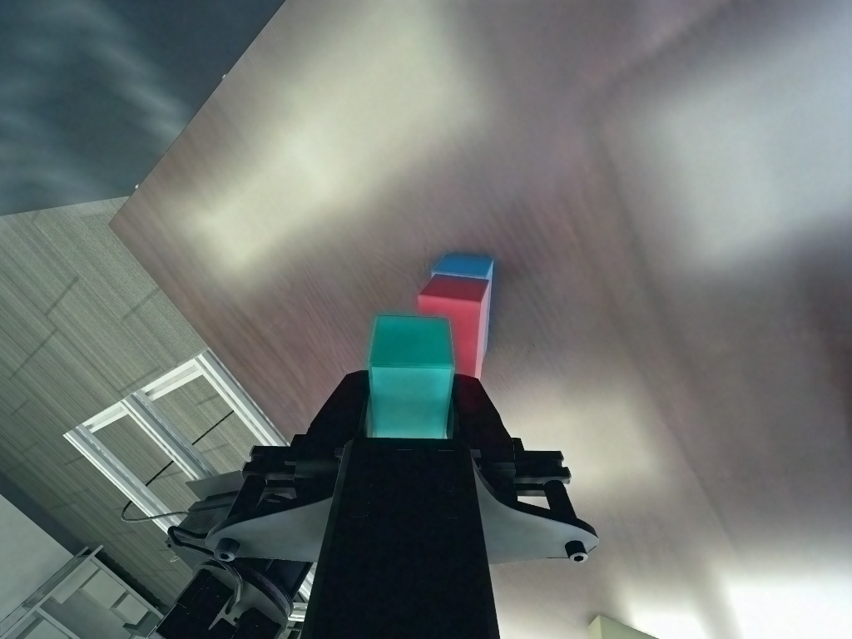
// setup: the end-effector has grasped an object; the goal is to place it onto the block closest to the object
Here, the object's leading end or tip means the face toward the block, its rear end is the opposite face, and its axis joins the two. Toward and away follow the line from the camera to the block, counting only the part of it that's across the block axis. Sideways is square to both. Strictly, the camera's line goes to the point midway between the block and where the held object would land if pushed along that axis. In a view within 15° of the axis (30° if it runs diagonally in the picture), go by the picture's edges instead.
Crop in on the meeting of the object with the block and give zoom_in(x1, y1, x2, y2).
zoom_in(260, 280, 540, 560)
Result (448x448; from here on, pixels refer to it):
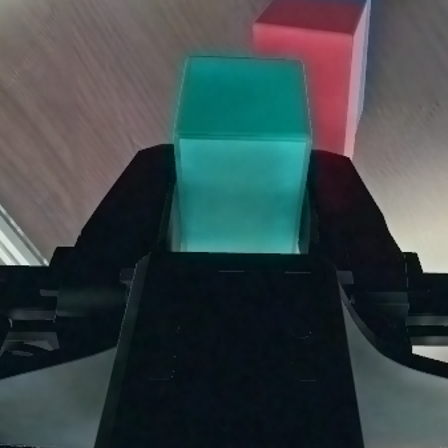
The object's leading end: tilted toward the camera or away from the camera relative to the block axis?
toward
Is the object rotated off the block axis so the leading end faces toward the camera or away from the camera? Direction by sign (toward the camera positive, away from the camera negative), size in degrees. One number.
3
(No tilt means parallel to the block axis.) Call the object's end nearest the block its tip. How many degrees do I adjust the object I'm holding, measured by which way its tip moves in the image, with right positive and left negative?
21°
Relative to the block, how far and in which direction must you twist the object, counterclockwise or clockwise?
Twist it 4° counterclockwise.
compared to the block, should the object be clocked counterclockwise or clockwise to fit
counterclockwise
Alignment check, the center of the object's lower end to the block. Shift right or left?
right
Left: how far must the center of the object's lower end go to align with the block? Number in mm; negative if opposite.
-12
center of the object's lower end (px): (242, 138)
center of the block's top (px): (298, 119)
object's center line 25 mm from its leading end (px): (240, 212)
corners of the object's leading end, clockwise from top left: (186, 53), (304, 56), (287, 205), (194, 203)
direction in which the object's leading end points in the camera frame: [-0.01, -0.63, 0.78]
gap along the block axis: 15 mm
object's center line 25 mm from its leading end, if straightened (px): (208, 196)
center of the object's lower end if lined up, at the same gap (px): (285, 148)
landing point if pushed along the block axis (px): (259, 111)
